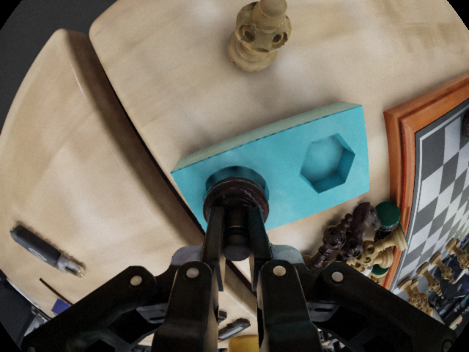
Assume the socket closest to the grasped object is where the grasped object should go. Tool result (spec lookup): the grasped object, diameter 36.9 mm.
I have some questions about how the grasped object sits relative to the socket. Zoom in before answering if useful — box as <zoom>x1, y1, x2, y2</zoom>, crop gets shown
<zoom>170, 140, 310, 280</zoom>
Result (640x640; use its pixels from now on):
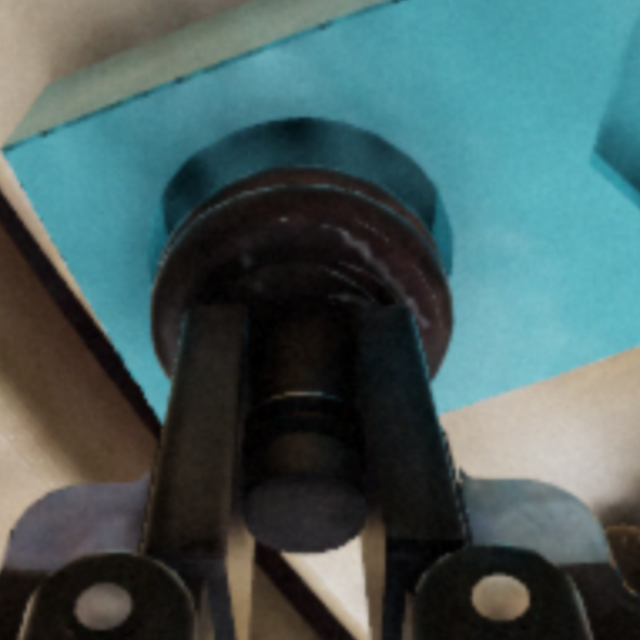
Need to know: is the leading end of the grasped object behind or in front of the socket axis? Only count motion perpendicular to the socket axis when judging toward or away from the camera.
Behind
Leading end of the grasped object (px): (300, 289)
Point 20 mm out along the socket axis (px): (302, 359)
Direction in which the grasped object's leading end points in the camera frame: [0.00, -0.43, 0.90]
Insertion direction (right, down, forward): [-0.01, -0.43, 0.90]
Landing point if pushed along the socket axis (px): (300, 279)
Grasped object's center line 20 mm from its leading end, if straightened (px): (303, 391)
